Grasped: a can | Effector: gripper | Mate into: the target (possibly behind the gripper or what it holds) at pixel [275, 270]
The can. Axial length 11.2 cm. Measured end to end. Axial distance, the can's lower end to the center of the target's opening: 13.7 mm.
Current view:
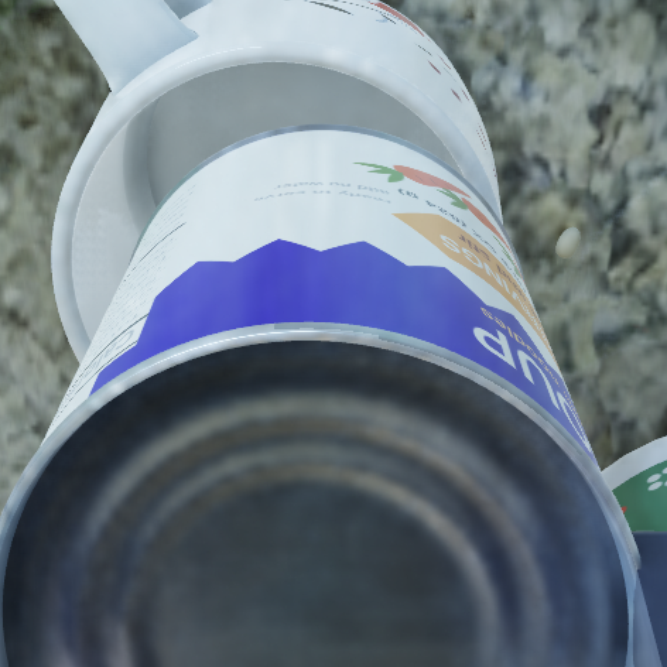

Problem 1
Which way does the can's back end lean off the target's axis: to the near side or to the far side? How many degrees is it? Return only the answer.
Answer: far side, 1 deg

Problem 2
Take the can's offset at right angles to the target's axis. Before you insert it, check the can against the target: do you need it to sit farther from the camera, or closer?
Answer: Closer

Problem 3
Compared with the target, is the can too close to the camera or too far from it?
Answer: Too far

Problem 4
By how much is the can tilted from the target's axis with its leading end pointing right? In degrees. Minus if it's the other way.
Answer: 0

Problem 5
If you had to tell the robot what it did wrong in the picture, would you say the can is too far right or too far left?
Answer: I'd say it's too far right.

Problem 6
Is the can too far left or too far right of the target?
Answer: right
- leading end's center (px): (323, 321)
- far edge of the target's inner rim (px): (254, 466)
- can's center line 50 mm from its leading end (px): (319, 428)
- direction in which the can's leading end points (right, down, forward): [0.06, -0.24, 0.97]
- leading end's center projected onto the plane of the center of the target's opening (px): (324, 299)
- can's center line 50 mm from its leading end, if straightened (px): (317, 424)
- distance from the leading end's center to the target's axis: 11 mm
